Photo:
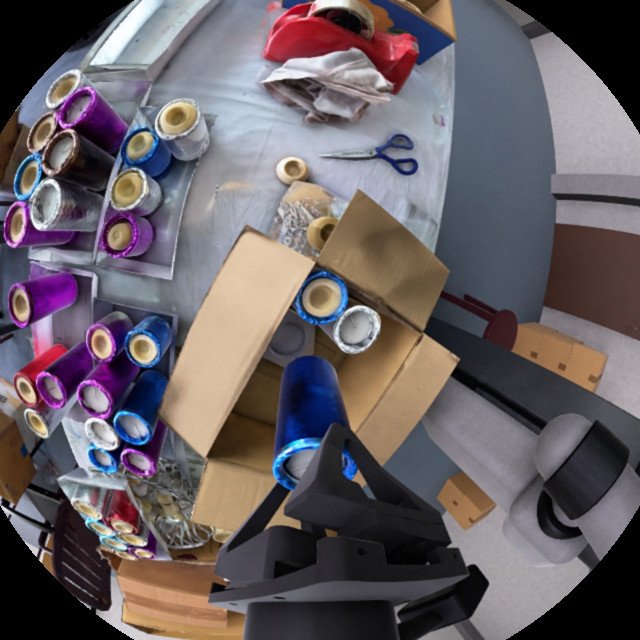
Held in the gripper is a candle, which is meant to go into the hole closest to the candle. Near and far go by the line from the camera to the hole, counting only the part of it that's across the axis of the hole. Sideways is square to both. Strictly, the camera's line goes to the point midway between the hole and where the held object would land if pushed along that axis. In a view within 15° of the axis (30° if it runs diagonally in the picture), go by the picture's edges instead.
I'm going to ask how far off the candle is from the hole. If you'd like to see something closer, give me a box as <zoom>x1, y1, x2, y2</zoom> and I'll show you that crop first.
<zoom>190, 290, 430, 530</zoom>
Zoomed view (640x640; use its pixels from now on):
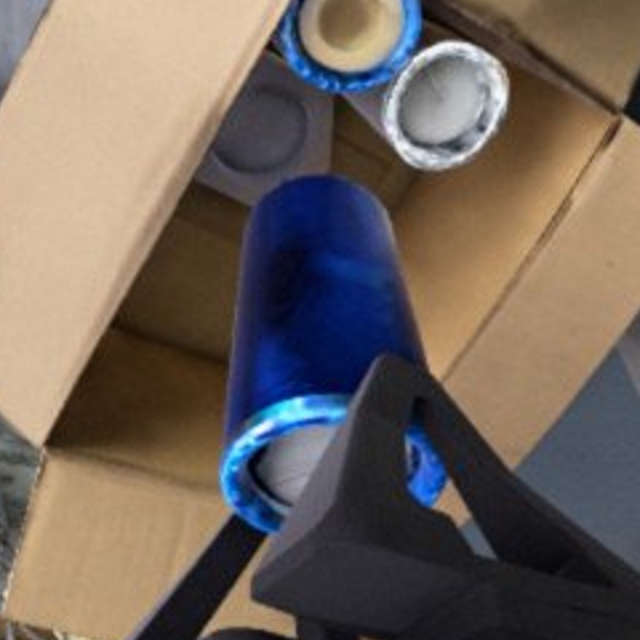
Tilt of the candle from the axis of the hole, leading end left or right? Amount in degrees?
13° right
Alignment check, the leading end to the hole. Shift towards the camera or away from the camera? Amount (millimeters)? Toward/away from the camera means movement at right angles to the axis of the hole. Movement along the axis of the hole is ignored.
2 mm away
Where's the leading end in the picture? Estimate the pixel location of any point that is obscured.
(318, 237)
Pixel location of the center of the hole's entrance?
(262, 135)
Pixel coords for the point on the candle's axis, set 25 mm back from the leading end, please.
(321, 278)
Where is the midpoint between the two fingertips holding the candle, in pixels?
(339, 430)
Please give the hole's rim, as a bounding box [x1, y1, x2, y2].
[208, 83, 314, 184]
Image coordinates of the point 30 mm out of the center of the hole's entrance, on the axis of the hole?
(274, 159)
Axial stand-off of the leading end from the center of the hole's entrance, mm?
Can't tell exactly from this far: roughly 101 to 135 mm. A closer look would settle it.
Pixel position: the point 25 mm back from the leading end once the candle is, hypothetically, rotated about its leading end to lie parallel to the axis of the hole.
(338, 274)
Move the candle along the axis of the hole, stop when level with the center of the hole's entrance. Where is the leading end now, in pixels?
(261, 131)
